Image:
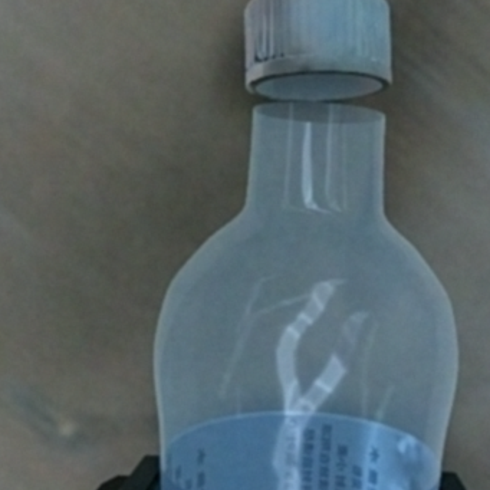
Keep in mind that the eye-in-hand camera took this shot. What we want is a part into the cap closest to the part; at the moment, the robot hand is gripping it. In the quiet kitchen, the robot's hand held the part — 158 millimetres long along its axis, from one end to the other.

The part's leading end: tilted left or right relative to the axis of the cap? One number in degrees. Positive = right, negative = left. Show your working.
Leading end at [319, 113]
50 mm back along its center line: [306, 364]
If it were straight, that would be at [326, 365]
The difference has a component of 19.6 px left
At about 4.93 px/mm, that's 19.6 / 4.93 = 4.0 mm
Its rear end leans asin(4.0 / 50) = 5° that way, so its leading end points right
Answer: +5
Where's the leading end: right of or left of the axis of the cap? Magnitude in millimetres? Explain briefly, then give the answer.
Leading end at [319, 113], cap at [319, 87]
Gap along the axis ≈ 8.0 mm
Pushed straight in, it lands at [318, 71]
Its miss has a component of 0.3 px left
Scale that way ≈ 4.87 px/mm
Offset = 0.3 / 4.87 = 0.1 mm
Answer: 0.1 mm left
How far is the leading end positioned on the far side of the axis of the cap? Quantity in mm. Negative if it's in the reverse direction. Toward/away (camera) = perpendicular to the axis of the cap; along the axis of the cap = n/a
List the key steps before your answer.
Leading end at [319, 113], cap at [319, 87]
Gap along the axis ≈ 8.0 mm
Pushed straight in, it lands at [318, 71]
Its miss has a component of 16.9 px closer to the camera
Scale that way ≈ 1.09 px/mm
Offset = 16.9 / 1.09 = 15.5 mm
Answer: -15.5
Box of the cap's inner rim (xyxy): [256, 73, 381, 100]
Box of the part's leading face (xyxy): [253, 101, 385, 123]
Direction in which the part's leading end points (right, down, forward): [0.05, -0.99, -0.11]
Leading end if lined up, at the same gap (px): [320, 125]
